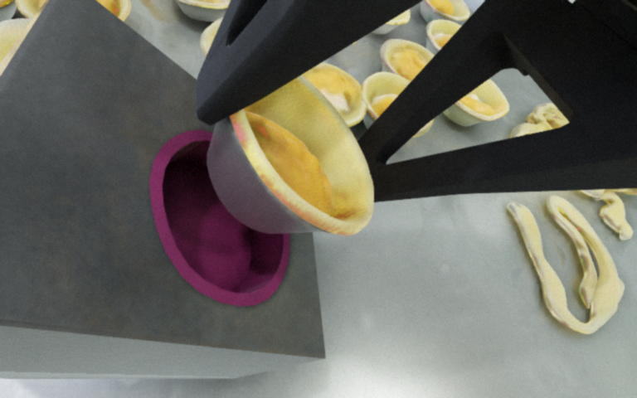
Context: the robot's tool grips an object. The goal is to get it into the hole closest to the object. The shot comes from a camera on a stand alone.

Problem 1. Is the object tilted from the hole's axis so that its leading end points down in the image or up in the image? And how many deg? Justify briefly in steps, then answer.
Leading end at [251, 184]
20 mm back along its center line: [301, 146]
If it were straight, that would be at [307, 154]
The difference has a component of 9.4 px up in the image
At about 3.91 px/mm, that's 9.4 / 3.91 = 2.4 mm
Its back end leans asin(2.4 / 20) = 7° that way, so its leading end points down in the image
Answer: 7 degrees down
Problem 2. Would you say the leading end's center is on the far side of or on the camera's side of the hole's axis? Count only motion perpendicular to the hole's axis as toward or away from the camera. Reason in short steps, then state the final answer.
Leading end at [251, 184], hole at [232, 212]
Gap along the axis ≈ 6.8 mm
Pushed straight in, it lands at [234, 194]
Its miss has a component of 10.5 px away from the camera
Scale that way ≈ 2.22 px/mm
Offset = 10.5 / 2.22 = 4.7 mm
Answer: Far side
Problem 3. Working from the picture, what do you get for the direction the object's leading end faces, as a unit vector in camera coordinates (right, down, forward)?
[-0.75, 0.48, 0.46]
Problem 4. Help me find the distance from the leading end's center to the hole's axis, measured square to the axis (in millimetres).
6.6
